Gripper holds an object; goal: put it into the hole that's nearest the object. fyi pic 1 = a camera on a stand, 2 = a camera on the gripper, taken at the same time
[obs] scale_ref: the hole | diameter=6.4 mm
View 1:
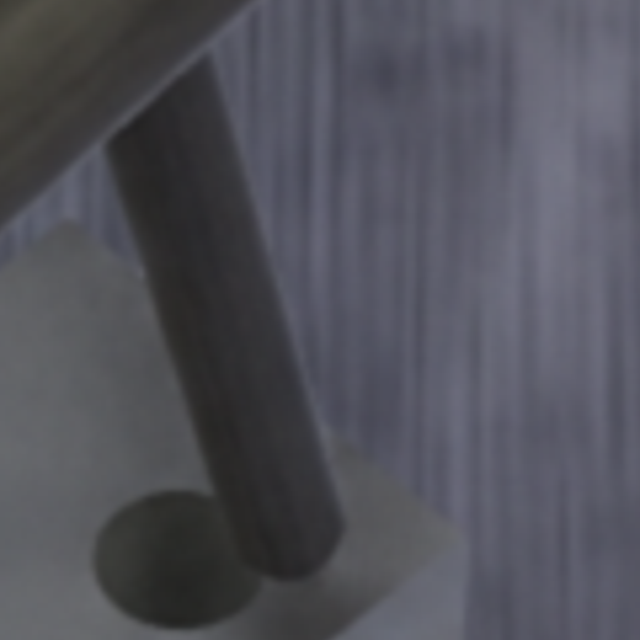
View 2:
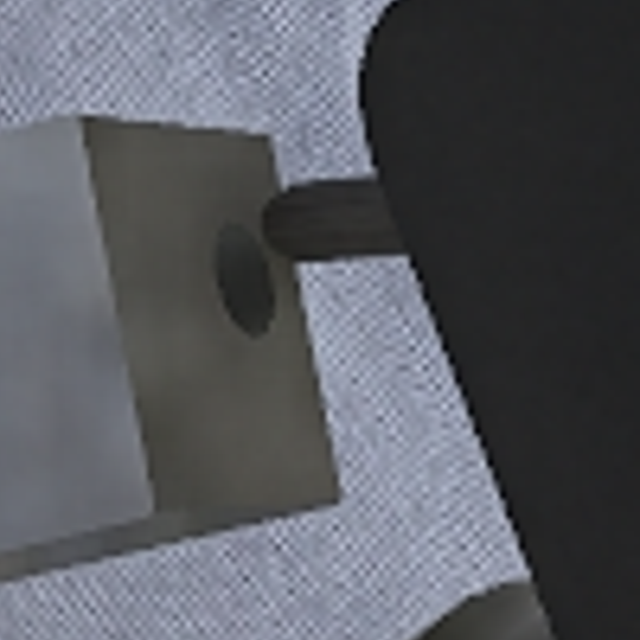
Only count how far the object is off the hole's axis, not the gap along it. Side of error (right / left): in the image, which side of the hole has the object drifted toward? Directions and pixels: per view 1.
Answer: Right
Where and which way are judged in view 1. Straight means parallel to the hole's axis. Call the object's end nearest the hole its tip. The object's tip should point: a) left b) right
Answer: a
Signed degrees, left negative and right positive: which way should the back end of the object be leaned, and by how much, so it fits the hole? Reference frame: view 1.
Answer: +12°
